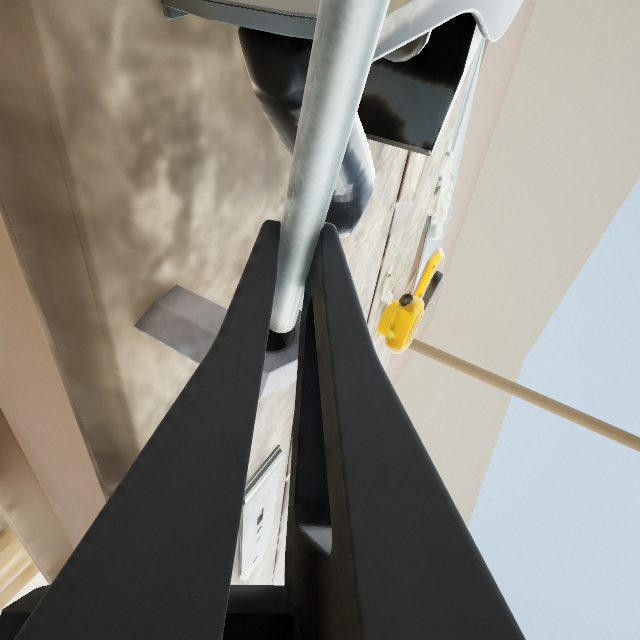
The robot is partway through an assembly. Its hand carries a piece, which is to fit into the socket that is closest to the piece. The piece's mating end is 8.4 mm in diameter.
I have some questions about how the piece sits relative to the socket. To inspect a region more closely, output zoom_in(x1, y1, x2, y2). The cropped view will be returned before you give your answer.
zoom_in(200, 250, 340, 390)
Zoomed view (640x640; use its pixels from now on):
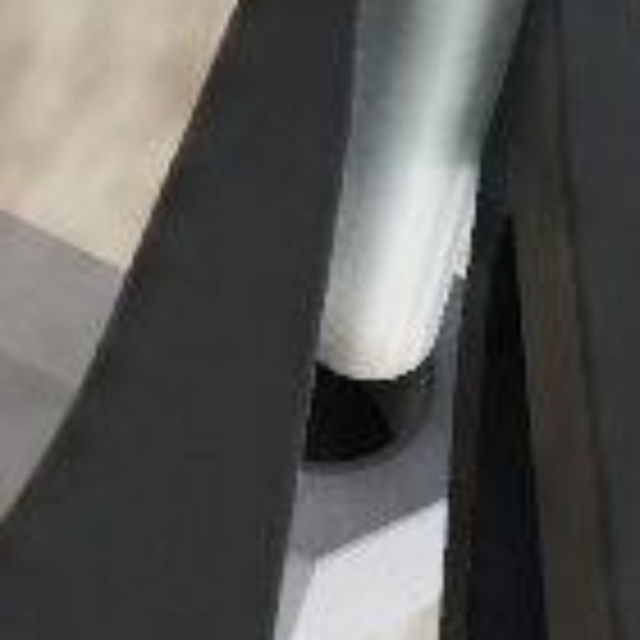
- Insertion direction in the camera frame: [-0.23, 0.47, 0.86]
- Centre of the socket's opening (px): [322, 369]
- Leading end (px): [366, 326]
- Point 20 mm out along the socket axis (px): [369, 200]
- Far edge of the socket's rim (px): [348, 283]
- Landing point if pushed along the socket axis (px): [358, 352]
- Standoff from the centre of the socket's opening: 3.5 mm
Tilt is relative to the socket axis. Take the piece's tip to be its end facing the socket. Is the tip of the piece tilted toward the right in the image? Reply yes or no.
yes
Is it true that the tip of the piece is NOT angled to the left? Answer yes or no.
yes
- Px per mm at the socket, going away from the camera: 14.4
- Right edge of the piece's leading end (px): [433, 344]
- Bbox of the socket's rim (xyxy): [219, 278, 424, 463]
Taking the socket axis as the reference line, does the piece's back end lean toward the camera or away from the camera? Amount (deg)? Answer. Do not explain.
Away, 3°
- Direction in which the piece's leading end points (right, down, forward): [-0.20, 0.52, 0.83]
